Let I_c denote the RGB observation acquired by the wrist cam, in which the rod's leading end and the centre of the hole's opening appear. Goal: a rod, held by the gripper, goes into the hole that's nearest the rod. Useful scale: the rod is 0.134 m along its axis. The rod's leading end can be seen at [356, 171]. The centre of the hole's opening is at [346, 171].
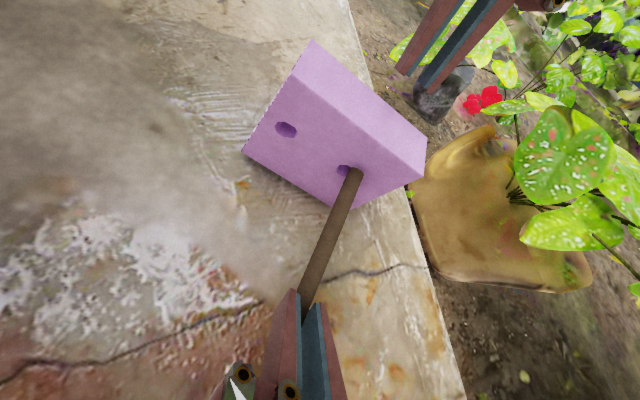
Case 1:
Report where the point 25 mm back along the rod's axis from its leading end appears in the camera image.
[345, 198]

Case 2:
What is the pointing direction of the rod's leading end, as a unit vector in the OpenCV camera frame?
[0.39, -0.84, 0.38]

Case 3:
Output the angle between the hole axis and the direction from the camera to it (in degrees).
51.8

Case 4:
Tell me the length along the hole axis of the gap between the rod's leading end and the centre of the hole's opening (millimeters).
1.3

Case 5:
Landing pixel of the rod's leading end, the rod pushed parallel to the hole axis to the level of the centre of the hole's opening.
[357, 170]

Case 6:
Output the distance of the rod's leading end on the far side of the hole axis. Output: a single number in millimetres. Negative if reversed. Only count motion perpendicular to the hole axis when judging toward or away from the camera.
-5.1

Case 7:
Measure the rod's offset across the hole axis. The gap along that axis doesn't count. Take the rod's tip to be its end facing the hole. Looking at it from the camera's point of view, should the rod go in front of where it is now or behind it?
behind

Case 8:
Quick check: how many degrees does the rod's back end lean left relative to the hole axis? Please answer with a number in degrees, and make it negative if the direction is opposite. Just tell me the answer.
6.3

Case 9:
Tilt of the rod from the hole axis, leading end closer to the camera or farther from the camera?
closer

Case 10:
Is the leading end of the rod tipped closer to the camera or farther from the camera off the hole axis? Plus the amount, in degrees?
7.8° closer
